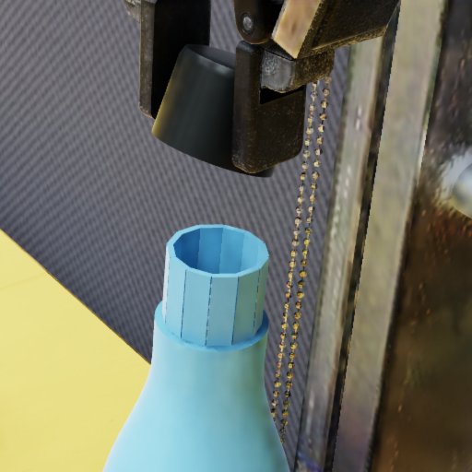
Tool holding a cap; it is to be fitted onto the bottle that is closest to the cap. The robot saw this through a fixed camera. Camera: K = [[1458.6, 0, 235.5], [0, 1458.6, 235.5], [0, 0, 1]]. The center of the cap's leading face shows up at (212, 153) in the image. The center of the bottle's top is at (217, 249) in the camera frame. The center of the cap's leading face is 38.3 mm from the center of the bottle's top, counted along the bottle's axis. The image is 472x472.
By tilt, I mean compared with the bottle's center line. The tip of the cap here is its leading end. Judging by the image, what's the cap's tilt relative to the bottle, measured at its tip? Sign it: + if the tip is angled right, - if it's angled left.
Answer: -15°
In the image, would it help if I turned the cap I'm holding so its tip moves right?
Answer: Yes
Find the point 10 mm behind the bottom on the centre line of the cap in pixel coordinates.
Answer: (224, 121)
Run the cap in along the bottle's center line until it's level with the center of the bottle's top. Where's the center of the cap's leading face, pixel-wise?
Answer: (202, 264)
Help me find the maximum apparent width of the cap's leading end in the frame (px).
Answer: 128 px
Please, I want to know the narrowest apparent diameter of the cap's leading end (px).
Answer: 21 px
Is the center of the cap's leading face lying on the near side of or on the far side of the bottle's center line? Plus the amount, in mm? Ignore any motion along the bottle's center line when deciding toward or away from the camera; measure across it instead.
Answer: near side, 9.4 mm
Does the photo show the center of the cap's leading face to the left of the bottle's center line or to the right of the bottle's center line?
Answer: left
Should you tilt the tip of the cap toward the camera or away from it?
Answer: away
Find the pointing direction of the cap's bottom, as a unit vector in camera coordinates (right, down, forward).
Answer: [-0.34, 0.92, 0.21]
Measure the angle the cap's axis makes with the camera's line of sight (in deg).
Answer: 81°
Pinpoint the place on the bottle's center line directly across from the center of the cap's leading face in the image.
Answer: (227, 139)
